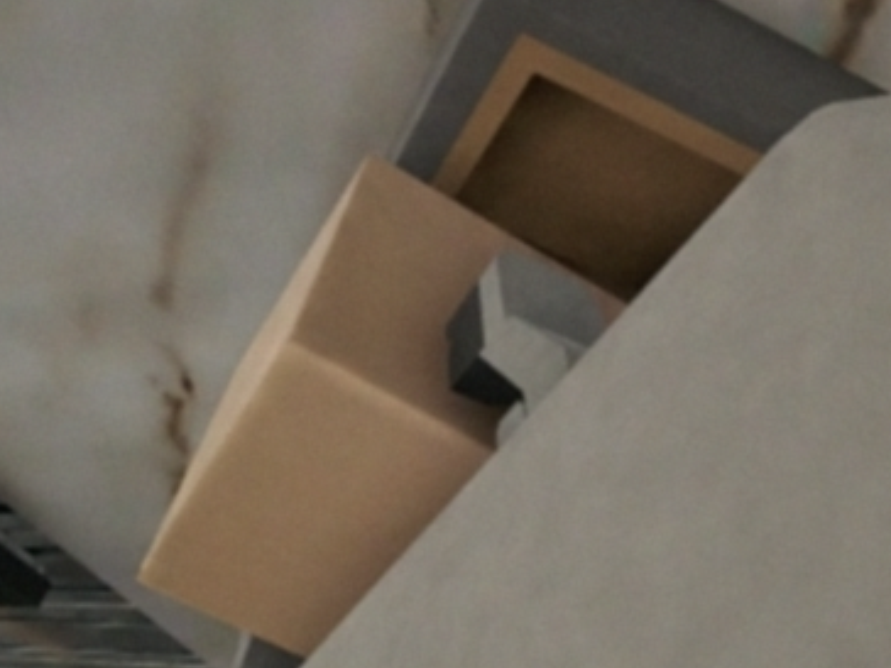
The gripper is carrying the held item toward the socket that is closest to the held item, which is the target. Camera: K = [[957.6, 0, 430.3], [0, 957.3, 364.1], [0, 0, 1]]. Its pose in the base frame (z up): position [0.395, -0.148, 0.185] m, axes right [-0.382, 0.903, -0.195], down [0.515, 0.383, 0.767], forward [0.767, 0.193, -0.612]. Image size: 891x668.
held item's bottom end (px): (428, 341)
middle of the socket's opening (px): (593, 244)
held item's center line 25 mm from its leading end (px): (410, 421)
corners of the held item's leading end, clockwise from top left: (369, 148), (642, 312), (474, 492), (237, 368)
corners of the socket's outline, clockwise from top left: (533, 69), (814, 210), (637, 373), (408, 272)
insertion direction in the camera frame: [0.19, -0.77, 0.61]
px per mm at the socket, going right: 4.7
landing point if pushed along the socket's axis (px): (455, 239)
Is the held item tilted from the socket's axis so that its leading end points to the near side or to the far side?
far side
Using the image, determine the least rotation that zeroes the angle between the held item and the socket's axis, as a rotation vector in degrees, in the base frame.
[-2, 14, 0]
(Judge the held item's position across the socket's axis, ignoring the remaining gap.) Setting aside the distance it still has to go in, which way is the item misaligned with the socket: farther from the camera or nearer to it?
Farther
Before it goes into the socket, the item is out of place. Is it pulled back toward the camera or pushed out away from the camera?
Pushed out
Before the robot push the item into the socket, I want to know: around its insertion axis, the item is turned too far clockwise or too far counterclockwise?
Too far clockwise
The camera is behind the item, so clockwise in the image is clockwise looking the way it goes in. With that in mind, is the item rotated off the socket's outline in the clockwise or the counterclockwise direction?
It's rotated off in the clockwise direction.
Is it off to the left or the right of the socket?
left
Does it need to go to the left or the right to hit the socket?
right
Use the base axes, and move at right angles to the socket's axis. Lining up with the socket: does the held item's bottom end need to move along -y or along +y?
+y
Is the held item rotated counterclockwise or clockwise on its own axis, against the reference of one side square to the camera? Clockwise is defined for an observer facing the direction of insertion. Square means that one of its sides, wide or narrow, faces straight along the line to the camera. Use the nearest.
clockwise
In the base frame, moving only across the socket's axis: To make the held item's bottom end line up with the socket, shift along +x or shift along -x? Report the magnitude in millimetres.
15.5 mm -x
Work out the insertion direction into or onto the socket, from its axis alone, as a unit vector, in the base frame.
[0.00, 0.00, -1.00]
